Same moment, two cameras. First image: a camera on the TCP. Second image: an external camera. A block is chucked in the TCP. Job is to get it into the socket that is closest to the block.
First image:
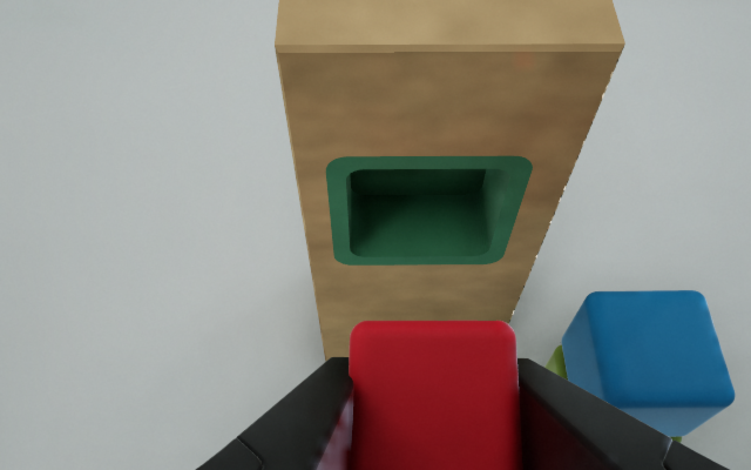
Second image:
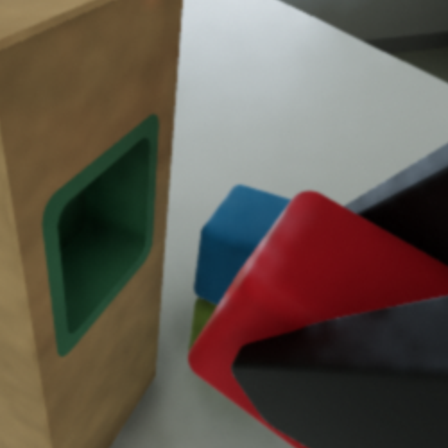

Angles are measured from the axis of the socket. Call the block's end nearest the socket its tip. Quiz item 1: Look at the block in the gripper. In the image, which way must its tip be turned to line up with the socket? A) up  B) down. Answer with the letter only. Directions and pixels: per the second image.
B
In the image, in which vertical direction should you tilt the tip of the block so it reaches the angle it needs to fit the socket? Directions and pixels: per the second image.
Down
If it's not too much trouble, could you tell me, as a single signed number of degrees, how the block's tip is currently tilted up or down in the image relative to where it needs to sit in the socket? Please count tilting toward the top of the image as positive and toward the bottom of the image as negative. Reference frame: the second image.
+12°
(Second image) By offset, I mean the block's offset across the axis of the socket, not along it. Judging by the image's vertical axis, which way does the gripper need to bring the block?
Down
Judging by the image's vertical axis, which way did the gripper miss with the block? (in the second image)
Up
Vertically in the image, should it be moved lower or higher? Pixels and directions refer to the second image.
Lower
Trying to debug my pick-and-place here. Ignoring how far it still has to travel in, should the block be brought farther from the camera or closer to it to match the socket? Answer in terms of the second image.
Farther
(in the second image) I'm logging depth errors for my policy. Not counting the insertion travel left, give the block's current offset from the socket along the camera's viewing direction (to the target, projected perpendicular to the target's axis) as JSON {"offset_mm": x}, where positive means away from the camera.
{"offset_mm": -3}
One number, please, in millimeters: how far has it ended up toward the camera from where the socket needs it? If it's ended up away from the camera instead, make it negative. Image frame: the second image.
+3 mm
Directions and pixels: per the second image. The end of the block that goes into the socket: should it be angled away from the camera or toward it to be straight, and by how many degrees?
Away from the camera, 12°
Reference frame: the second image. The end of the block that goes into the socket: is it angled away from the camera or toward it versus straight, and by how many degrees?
Toward the camera, 12°
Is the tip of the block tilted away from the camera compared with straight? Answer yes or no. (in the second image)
no
